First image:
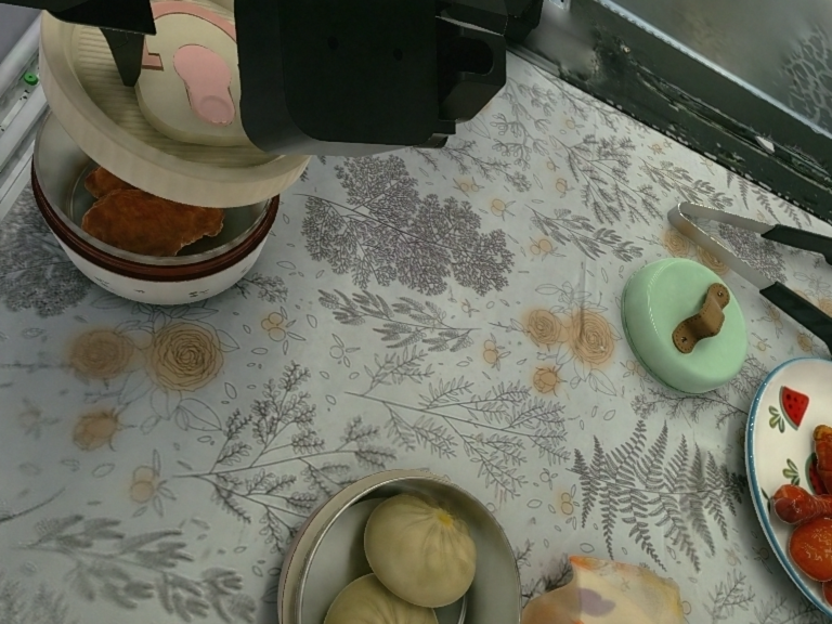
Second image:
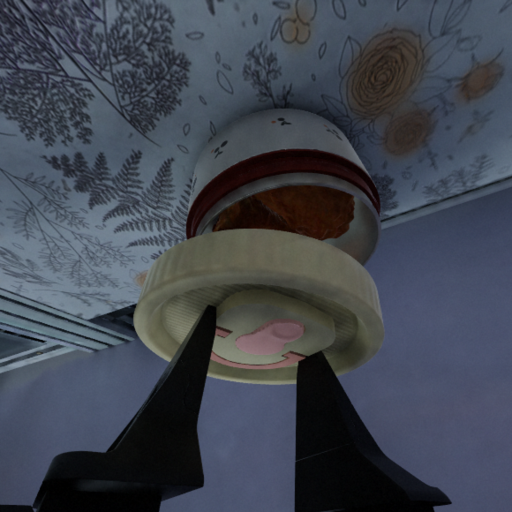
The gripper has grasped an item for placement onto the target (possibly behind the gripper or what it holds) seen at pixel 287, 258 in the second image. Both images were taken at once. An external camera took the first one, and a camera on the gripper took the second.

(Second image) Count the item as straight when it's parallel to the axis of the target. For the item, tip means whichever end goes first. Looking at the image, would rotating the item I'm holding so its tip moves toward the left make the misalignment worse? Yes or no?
No
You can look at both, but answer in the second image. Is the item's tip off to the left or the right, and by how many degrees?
The right, 9°
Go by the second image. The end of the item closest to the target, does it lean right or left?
It leans right.
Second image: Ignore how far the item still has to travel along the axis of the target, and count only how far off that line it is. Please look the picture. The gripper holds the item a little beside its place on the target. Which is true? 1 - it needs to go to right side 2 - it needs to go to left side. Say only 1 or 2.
1
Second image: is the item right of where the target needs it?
no
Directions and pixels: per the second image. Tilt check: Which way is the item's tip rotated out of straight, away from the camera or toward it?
The tip is rotated 6° away from the camera.
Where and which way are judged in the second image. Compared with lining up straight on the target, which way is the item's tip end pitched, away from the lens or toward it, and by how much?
Away from the lens, 6°
